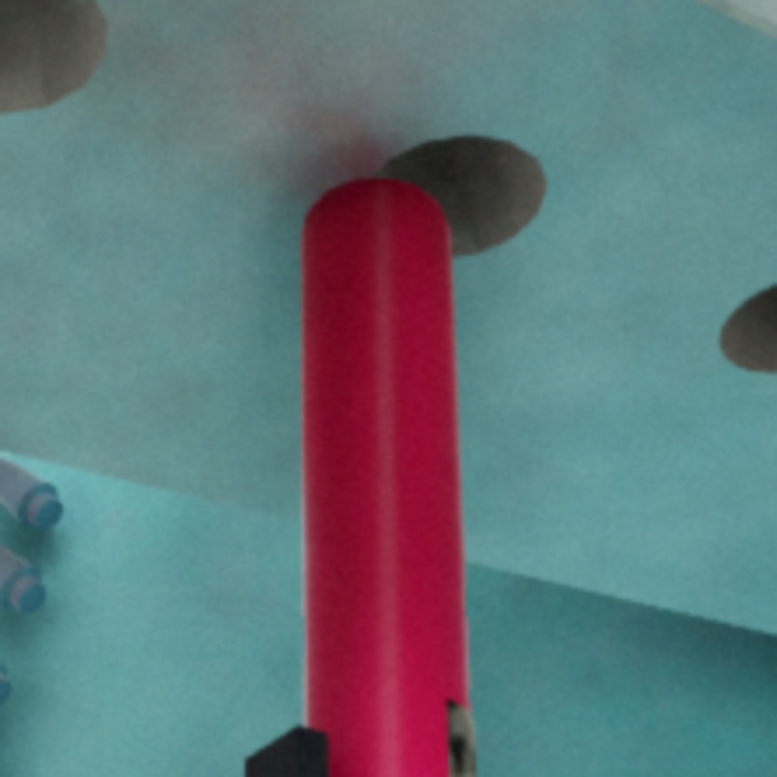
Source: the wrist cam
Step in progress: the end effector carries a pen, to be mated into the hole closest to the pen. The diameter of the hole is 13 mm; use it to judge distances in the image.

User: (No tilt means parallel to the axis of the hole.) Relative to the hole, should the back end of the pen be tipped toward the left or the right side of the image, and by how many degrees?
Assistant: Toward the right side, 6 degrees

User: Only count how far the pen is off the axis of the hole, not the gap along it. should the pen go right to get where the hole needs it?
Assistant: yes

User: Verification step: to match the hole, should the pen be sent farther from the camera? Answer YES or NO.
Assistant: YES
